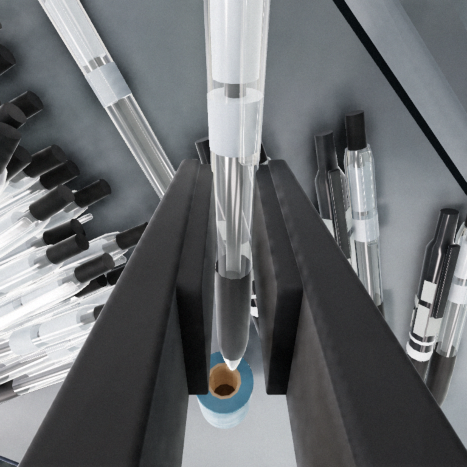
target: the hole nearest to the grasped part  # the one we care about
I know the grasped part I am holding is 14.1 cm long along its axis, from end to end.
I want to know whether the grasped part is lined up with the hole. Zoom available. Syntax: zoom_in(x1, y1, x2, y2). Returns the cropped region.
zoom_in(170, 320, 300, 450)
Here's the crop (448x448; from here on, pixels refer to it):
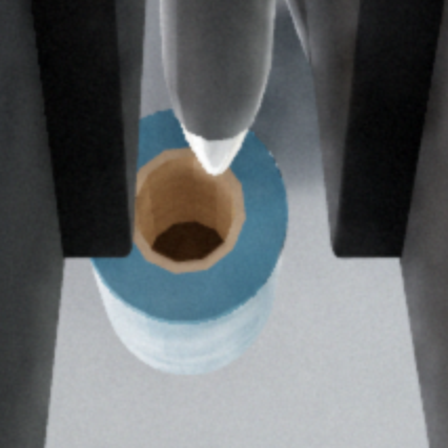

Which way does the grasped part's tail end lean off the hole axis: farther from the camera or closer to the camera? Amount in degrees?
Farther, 10 degrees

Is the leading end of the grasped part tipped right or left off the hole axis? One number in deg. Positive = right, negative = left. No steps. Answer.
-1

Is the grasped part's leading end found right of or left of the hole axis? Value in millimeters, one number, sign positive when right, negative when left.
3.7

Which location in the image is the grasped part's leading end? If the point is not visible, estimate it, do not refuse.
(215, 166)

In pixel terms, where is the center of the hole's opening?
(185, 208)

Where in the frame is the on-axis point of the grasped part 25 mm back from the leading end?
(216, 40)

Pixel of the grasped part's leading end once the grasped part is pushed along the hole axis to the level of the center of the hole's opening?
(215, 207)
